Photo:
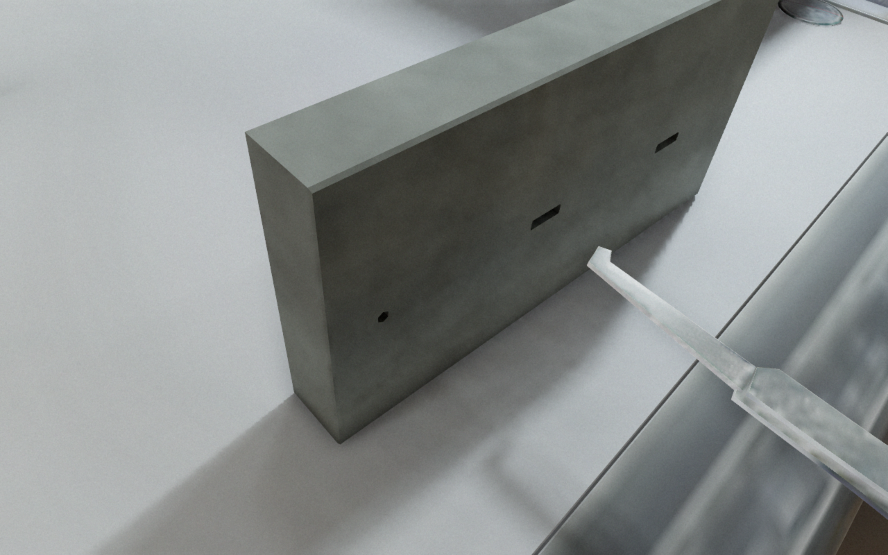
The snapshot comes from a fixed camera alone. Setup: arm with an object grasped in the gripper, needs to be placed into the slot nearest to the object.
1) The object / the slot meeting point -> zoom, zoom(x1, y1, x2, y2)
zoom(450, 120, 710, 380)
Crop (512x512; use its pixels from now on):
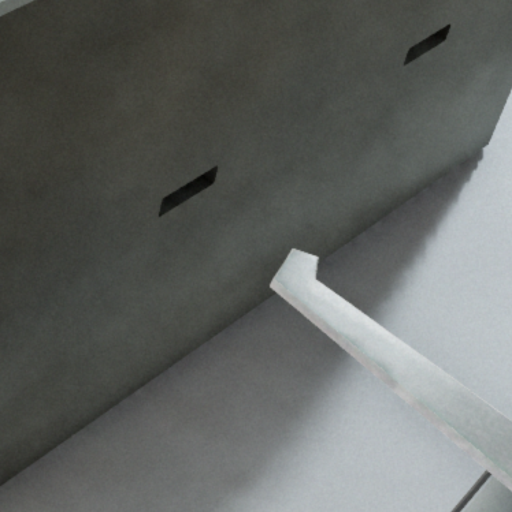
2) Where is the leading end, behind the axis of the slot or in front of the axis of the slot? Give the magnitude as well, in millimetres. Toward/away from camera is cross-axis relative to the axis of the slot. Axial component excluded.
3 mm behind
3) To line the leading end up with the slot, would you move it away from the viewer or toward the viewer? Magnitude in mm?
3 mm toward
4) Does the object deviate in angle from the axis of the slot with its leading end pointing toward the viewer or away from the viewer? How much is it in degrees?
3° toward
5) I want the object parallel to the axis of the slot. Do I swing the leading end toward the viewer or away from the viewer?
away
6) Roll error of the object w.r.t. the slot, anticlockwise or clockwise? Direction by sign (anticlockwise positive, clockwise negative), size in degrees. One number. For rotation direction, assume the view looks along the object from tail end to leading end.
-1
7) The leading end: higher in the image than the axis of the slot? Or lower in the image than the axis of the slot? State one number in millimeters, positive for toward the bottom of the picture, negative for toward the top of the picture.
1
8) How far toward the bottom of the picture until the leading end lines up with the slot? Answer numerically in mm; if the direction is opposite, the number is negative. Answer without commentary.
-1
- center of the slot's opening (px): (188, 190)
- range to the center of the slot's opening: 13.6 cm
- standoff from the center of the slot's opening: 11 mm
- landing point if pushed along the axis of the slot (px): (195, 202)
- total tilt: 3°
